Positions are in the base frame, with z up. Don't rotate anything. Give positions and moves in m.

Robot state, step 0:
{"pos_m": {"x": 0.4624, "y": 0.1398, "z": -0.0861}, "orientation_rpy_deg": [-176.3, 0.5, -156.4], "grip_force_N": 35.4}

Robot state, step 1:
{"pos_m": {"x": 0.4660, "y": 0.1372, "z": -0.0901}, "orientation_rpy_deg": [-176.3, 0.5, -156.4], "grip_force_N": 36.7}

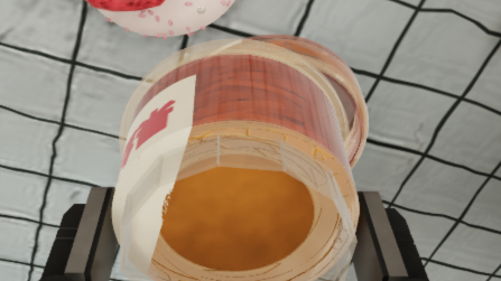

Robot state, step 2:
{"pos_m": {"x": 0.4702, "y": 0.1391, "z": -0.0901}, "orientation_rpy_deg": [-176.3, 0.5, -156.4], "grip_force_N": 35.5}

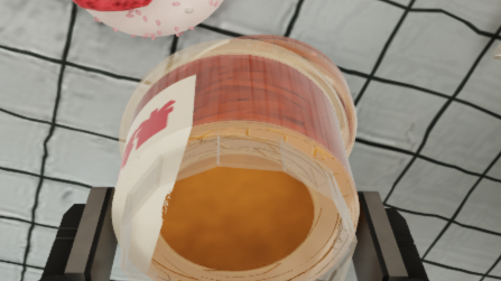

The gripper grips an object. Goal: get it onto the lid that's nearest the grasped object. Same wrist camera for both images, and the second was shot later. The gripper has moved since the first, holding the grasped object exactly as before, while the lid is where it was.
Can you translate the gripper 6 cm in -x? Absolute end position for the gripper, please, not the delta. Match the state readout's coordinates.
{"x": 0.4102, "y": 0.1391, "z": -0.0901}
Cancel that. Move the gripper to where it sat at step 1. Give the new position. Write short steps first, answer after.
Now at {"x": 0.4702, "y": 0.1391, "z": -0.0901}
Move by {"x": -0.0042, "y": -0.0019, "z": 0.0000}
x: 0.4702 - 0.0042 = 0.4660
y: 0.1391 - 0.0019 = 0.1372
z: -0.0901 + 0.0000 = -0.0901
=> {"x": 0.4660, "y": 0.1372, "z": -0.0901}
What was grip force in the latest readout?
35.5 N
